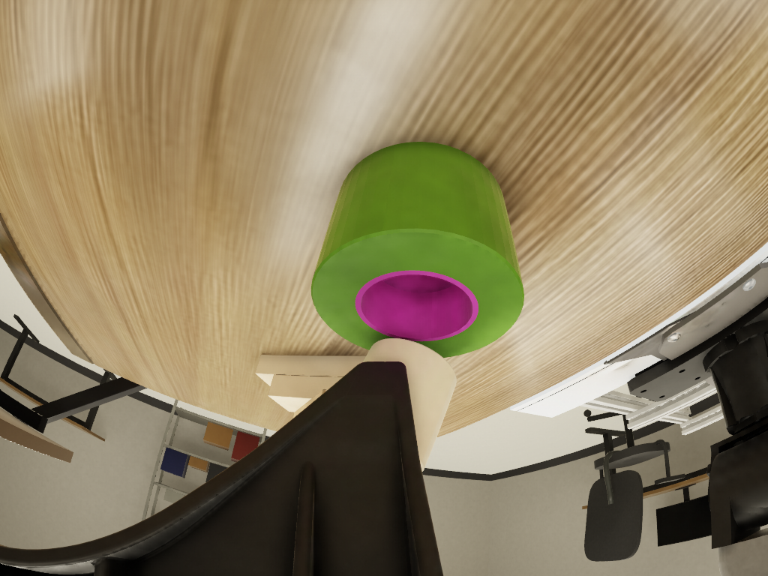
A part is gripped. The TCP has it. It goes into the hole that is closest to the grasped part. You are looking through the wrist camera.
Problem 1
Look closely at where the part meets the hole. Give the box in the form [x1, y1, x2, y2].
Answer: [300, 240, 520, 460]
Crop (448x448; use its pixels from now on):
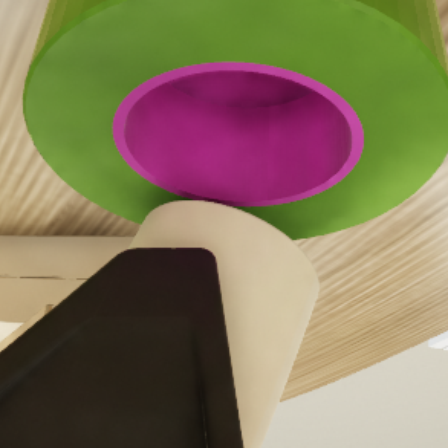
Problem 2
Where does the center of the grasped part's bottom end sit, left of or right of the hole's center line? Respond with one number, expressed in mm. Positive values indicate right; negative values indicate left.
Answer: -0.2
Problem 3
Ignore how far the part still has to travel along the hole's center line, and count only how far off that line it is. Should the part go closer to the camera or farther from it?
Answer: Closer
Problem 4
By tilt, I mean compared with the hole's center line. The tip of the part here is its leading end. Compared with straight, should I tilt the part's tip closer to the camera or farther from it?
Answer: Closer to the camera.
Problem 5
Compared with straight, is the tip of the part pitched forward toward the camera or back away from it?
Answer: The tip is pitched back away from the camera.
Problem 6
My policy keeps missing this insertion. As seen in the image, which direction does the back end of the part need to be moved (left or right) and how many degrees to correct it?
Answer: Right, 17 degrees
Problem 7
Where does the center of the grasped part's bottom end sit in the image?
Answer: [229, 261]
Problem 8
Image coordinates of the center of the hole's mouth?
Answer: [237, 144]
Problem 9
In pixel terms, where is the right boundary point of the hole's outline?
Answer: [351, 149]
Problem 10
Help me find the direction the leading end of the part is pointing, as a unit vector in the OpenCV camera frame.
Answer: [0.40, -0.64, 0.66]
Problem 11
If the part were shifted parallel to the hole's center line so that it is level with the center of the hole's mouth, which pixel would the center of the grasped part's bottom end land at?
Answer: [232, 220]
